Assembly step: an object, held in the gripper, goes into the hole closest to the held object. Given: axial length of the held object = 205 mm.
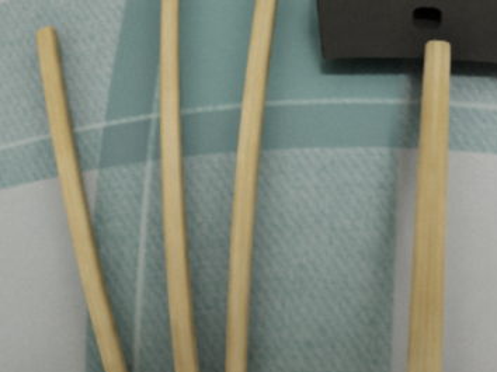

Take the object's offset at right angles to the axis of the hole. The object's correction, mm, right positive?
-2.5 mm
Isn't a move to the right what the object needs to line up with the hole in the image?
No
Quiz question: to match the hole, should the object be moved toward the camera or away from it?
Toward it
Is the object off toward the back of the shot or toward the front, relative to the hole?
Toward the back
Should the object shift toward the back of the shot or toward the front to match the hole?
Toward the front
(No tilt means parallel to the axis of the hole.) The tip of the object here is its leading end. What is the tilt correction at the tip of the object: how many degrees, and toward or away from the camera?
3° toward the camera
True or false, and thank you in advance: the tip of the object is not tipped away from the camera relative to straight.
False
